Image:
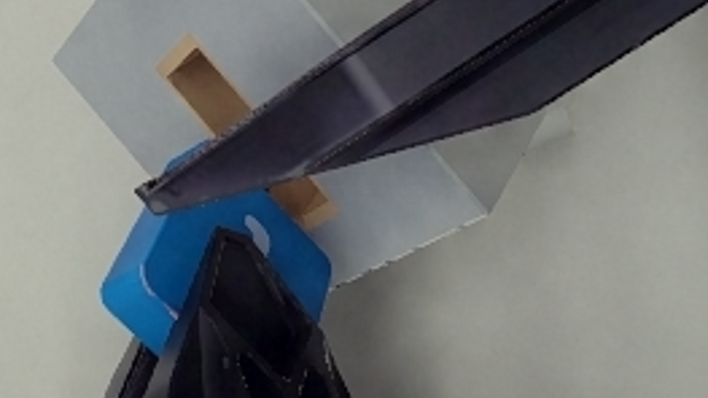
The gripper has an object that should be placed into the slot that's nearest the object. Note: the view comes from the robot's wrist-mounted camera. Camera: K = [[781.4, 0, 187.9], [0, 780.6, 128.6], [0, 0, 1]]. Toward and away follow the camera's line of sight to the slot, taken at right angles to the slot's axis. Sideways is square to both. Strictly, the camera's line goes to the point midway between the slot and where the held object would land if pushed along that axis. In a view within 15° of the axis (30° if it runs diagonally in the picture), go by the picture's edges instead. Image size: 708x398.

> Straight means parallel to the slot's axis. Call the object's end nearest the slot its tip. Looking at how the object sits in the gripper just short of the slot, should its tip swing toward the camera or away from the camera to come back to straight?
Its tip should swing 4.6° toward the camera.

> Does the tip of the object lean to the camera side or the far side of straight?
It leans to the far side, by 4.6°.

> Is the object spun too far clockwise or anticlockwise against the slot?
clockwise

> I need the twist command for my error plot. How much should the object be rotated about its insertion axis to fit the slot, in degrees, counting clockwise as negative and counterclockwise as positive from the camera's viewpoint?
8.8°

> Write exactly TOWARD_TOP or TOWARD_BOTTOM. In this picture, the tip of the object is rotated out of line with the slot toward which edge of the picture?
TOWARD_TOP

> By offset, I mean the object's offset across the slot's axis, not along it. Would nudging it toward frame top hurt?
No

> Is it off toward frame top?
No

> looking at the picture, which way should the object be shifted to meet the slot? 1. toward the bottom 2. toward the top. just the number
2
